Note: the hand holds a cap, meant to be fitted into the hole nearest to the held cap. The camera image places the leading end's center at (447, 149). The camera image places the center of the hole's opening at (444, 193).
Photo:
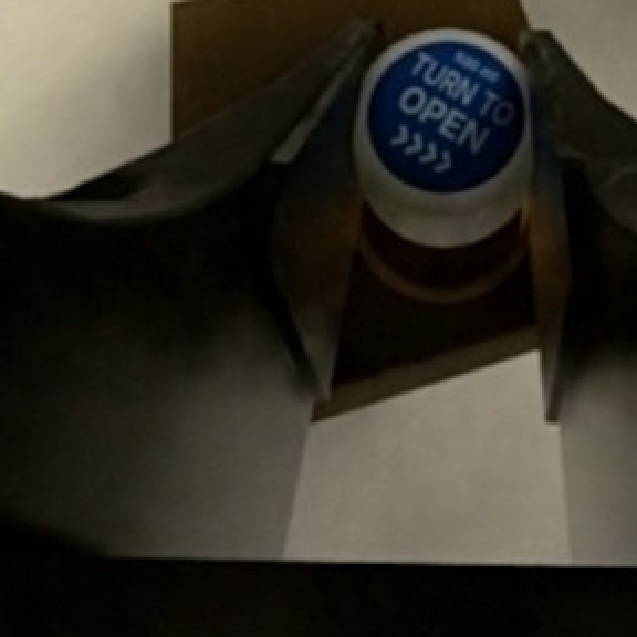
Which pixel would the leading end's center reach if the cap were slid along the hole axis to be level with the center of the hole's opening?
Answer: (441, 196)
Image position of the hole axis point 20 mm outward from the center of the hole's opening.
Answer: (450, 152)
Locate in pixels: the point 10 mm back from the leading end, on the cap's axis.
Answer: (446, 124)
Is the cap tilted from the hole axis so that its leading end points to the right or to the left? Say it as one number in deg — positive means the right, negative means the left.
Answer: +3
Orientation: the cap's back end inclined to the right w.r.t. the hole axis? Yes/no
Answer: No
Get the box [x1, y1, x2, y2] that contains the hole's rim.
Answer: [360, 112, 527, 288]
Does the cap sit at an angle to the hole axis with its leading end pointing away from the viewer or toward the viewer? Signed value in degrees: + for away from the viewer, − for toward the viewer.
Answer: +1
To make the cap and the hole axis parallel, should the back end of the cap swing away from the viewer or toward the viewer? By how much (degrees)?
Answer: 1° away
